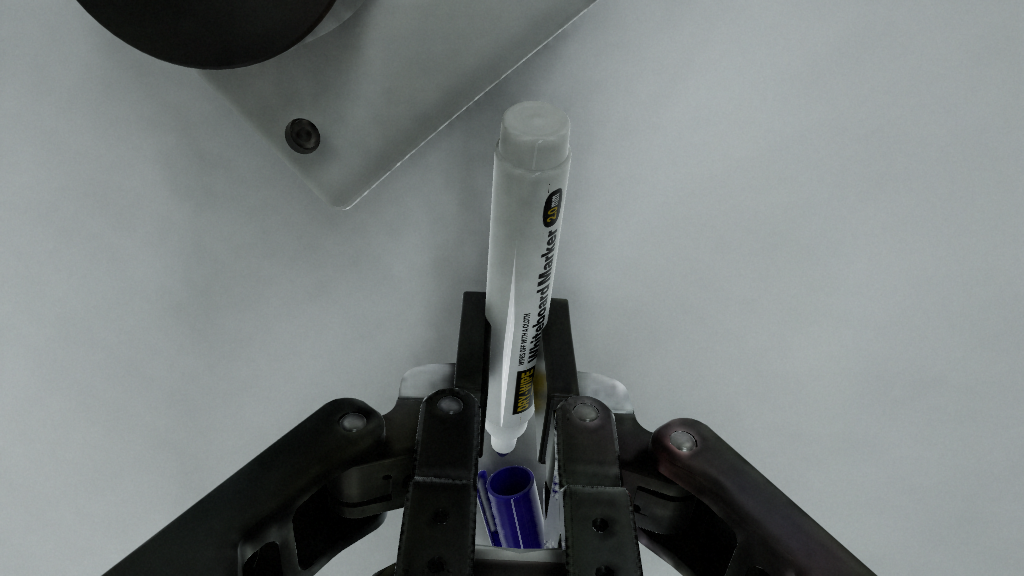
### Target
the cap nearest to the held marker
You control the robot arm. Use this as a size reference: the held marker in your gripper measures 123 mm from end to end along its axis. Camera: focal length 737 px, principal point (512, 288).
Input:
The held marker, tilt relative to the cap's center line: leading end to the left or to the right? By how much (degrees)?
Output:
9 degrees left
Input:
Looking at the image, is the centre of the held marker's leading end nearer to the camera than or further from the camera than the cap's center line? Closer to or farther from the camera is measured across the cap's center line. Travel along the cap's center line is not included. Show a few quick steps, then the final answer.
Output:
Leading end at (502, 455), cap at (510, 481)
Gap along the axis ≈ 12.9 mm
Pushed straight in, it lands at (509, 487)
Its miss has a component of 6.2 px nearer to the camera
Scale that way ≈ 2.12 px/mm
Offset = 6.2 / 2.12 = 2.9 mm
Answer: Nearer
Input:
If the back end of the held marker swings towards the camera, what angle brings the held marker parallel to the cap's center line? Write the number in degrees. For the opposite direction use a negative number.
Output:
-24
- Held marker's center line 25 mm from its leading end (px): (506, 410)
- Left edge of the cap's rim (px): (489, 486)
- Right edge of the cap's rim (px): (530, 476)
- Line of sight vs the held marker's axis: 29 degrees
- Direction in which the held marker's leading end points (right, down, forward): [-0.06, 0.67, 0.74]
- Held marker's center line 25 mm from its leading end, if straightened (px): (486, 387)
